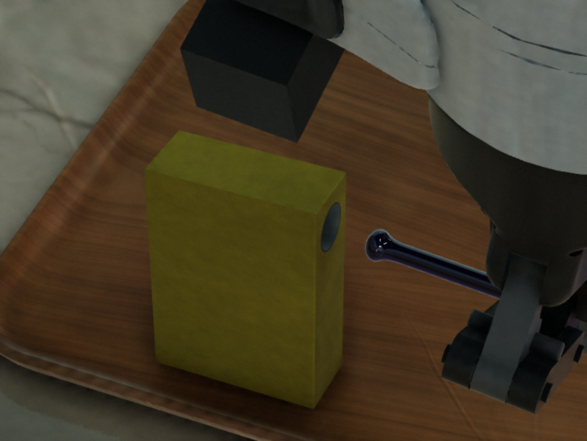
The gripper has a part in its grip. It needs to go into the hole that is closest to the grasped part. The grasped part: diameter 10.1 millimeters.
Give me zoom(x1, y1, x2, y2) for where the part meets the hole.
zoom(270, 150, 460, 340)
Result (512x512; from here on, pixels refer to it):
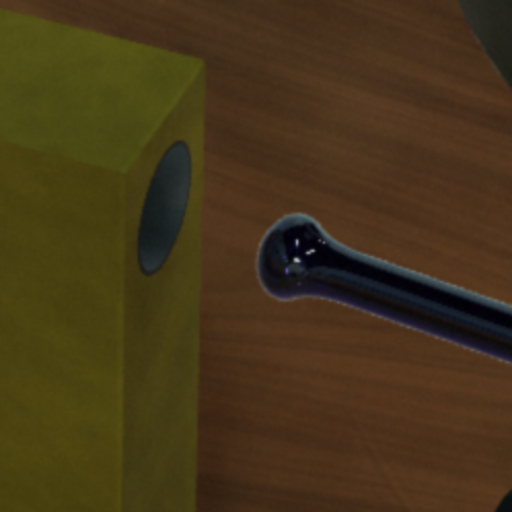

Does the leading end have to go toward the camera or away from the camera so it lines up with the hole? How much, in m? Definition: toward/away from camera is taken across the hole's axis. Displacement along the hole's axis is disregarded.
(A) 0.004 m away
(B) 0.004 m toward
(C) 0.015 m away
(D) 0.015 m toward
B

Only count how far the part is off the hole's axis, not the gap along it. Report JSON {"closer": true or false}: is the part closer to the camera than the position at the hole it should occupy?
{"closer": false}

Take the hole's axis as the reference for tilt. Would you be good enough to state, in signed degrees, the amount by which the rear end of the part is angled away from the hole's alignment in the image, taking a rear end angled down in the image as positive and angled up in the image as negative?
+4°
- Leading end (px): (261, 246)
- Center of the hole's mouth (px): (164, 208)
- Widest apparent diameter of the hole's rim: 130 px
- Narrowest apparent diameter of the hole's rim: 39 px
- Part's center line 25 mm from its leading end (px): (463, 317)
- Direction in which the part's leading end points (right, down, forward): [-0.90, -0.32, 0.30]
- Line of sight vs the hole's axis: 72°
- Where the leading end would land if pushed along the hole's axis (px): (172, 222)
